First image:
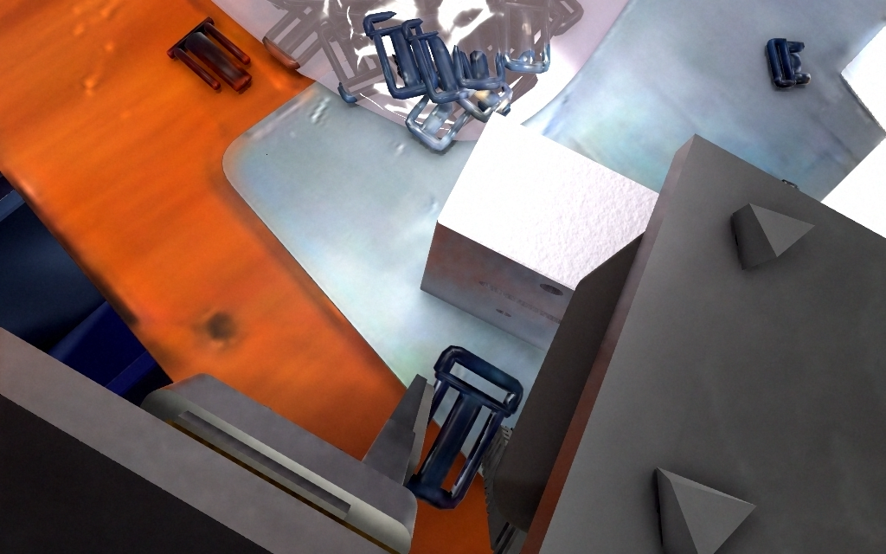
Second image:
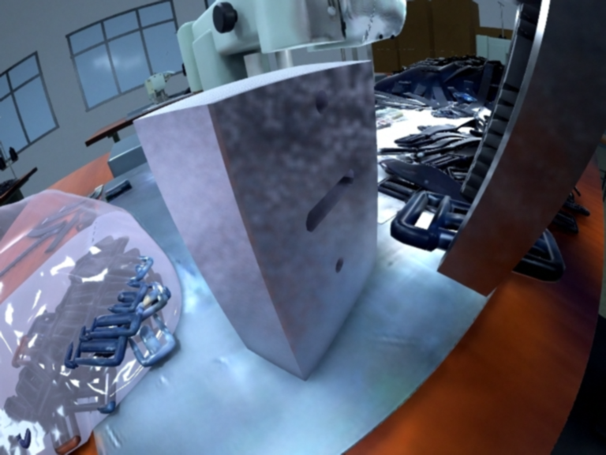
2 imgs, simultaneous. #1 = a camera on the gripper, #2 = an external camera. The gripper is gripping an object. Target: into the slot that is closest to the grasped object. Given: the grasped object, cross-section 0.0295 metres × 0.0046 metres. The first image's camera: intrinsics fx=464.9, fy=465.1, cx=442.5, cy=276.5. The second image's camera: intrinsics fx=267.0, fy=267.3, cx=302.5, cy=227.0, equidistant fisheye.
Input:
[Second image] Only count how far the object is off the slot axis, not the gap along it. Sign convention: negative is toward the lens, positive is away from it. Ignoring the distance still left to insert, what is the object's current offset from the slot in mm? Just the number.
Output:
-2.9
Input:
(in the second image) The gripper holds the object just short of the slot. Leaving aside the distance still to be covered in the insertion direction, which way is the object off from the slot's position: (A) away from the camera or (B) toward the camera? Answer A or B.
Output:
B
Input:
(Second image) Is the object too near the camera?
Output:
Yes
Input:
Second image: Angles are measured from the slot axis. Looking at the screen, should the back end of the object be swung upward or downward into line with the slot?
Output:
upward
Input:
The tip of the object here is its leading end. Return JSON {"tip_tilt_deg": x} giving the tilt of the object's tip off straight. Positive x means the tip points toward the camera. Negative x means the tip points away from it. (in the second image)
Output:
{"tip_tilt_deg": -2.1}
